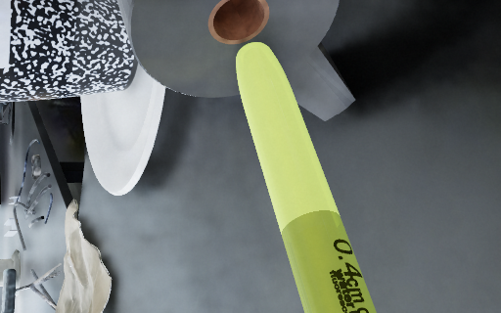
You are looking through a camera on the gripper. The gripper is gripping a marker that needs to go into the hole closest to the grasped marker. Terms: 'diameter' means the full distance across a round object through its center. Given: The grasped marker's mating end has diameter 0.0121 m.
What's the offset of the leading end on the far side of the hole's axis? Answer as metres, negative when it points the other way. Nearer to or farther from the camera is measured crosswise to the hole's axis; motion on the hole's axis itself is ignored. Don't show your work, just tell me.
+0.0080

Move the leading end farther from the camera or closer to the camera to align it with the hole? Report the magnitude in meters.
closer, 0.0080 m

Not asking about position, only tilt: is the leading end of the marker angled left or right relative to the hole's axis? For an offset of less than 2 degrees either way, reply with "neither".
right

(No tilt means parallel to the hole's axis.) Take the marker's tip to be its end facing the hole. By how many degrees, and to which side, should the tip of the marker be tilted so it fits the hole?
5° to the left

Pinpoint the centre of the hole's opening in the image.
(239, 19)

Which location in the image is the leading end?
(252, 53)

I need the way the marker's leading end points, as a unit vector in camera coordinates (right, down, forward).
[-0.23, -0.79, 0.57]

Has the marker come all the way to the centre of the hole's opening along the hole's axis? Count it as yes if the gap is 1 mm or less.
no

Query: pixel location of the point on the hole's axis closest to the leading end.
(244, 31)

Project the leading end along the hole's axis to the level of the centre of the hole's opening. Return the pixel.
(246, 41)

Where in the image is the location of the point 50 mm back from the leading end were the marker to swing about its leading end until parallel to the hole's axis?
(329, 215)
